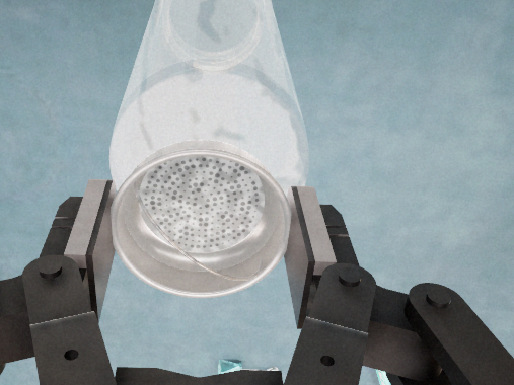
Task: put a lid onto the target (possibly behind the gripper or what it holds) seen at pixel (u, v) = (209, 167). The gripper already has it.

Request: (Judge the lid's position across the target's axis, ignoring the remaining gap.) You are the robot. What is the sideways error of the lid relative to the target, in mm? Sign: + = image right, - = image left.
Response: -2 mm
